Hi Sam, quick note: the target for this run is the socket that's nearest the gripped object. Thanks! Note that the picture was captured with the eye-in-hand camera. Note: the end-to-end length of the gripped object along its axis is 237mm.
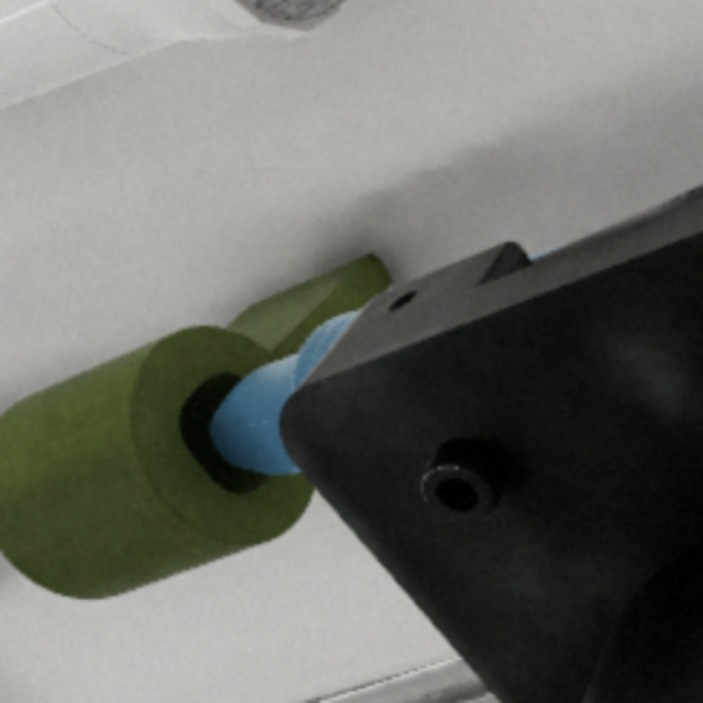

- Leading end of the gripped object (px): [247, 426]

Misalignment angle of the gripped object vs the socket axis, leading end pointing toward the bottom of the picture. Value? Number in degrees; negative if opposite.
-4.8

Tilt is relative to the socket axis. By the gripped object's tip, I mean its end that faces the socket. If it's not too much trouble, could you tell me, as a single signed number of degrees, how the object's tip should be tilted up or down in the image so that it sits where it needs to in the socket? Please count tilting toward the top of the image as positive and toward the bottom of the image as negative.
-4.8°
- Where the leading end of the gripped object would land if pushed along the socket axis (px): [234, 432]
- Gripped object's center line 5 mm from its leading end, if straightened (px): [265, 419]

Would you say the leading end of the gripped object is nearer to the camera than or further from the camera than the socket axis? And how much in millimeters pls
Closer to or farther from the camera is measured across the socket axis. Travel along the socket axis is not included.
0.1 mm further

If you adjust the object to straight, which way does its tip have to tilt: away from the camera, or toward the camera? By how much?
Toward the camera, 12.2 degrees

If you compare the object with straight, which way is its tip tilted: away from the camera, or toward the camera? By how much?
Away from the camera, 12.2 degrees
